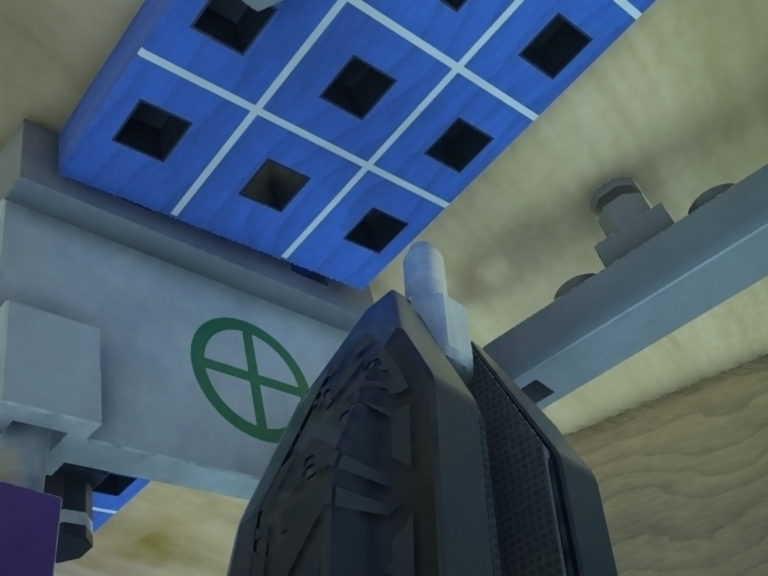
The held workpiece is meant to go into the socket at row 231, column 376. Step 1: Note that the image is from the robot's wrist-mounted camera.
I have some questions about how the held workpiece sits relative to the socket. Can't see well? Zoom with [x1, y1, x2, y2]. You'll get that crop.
[200, 80, 560, 440]
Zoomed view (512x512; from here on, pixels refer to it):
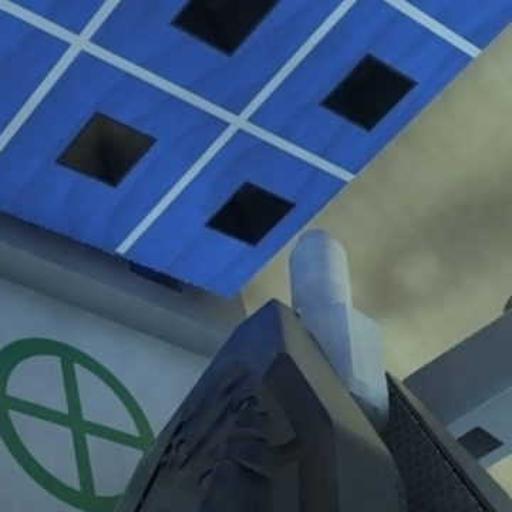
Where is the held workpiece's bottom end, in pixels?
(315, 242)
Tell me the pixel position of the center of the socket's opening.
(250, 214)
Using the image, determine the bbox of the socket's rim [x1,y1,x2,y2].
[206, 183, 293, 244]
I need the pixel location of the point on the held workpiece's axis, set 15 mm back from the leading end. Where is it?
(324, 336)
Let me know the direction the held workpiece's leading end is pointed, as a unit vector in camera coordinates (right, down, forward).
[-0.03, -0.68, 0.73]
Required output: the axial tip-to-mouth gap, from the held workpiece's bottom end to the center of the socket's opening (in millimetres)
14.6 mm
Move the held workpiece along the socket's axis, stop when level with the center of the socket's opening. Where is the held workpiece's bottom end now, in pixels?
(285, 155)
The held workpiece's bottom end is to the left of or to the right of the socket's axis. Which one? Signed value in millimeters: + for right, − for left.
6.3
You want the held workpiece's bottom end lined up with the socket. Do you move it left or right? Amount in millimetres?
left, 6.3 mm
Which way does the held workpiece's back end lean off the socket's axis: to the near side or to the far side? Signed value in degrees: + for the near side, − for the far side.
8.7
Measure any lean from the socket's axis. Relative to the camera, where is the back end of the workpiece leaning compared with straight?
Toward the camera
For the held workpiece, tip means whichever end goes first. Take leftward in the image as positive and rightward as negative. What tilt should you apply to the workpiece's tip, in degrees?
9.6°
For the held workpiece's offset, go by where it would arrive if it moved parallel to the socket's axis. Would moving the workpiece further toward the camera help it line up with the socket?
No
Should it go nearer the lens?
No
